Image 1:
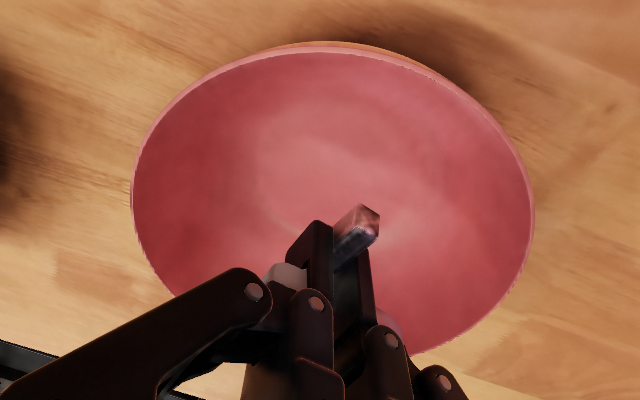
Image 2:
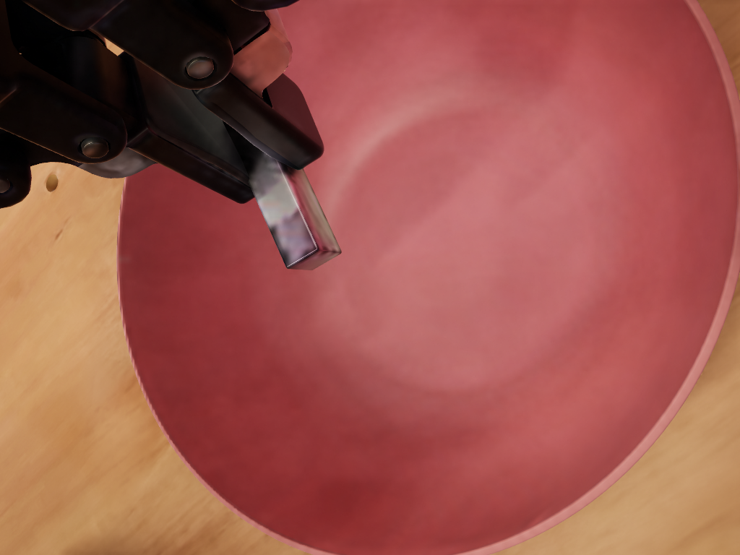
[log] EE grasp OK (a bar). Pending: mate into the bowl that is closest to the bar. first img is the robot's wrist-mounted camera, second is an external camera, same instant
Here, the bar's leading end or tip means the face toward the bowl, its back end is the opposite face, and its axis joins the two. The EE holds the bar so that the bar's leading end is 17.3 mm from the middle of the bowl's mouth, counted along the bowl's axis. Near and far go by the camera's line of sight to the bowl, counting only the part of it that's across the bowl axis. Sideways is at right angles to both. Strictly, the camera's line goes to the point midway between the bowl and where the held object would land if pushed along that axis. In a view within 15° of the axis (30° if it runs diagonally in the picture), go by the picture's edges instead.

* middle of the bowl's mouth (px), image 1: [323, 248]
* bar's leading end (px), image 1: [323, 248]
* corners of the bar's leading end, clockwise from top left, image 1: [277, 275], [359, 201], [380, 214], [295, 285]
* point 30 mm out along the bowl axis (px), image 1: [315, 301]
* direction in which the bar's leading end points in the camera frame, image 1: [0.17, -0.67, 0.73]
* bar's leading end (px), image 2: [278, 156]
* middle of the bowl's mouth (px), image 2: [358, 205]
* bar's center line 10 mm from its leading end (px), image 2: [255, 148]
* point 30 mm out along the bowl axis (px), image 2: [289, 173]
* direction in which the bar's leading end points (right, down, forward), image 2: [0.40, 0.01, 0.91]
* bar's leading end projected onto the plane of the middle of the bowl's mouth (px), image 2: [318, 175]
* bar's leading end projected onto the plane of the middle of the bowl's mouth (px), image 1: [327, 220]
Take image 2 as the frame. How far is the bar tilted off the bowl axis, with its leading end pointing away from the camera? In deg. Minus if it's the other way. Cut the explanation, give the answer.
7
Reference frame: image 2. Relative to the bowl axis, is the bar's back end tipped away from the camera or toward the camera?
toward
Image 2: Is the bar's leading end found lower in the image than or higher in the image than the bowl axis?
higher
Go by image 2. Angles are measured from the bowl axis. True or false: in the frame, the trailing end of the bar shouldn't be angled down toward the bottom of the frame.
True
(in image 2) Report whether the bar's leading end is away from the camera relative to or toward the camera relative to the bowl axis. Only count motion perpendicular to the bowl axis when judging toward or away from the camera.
away
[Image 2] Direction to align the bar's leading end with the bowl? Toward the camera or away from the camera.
toward
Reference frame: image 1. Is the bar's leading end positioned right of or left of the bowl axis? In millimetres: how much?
right, 0.2 mm
